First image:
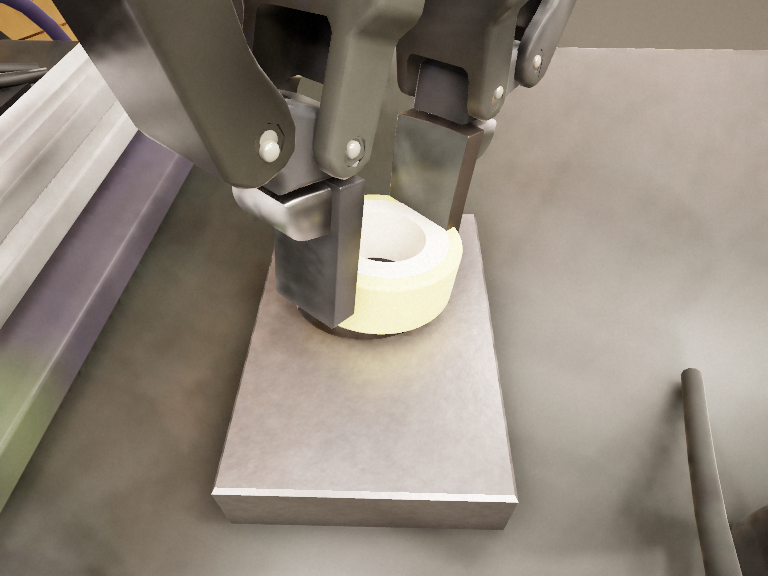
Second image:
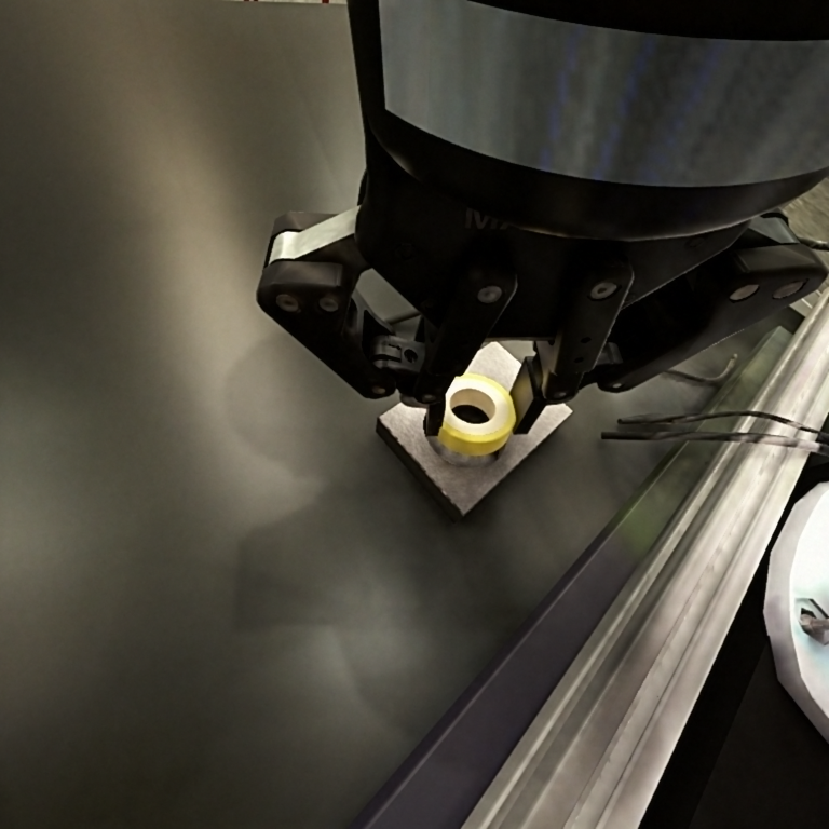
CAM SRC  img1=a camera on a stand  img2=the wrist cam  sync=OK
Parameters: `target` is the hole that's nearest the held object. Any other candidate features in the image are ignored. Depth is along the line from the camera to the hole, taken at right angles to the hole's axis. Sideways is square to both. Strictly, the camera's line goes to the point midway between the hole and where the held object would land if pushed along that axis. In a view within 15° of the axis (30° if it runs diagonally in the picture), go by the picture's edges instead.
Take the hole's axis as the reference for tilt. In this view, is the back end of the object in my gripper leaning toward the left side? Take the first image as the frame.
No
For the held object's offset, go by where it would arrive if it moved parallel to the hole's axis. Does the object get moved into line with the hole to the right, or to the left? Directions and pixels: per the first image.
left
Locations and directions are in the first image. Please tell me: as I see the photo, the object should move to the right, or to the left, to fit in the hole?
To the left
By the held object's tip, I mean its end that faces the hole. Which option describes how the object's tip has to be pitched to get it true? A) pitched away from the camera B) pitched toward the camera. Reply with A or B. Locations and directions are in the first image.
A
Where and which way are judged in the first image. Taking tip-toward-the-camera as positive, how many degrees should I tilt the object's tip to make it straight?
-3 degrees
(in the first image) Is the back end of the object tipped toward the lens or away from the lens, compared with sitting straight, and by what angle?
Away from the lens, 3°
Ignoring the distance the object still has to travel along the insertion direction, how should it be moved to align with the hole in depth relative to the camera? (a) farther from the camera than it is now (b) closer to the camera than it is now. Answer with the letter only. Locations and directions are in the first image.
a
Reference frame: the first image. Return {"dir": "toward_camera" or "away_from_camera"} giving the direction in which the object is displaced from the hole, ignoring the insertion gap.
{"dir": "toward_camera"}
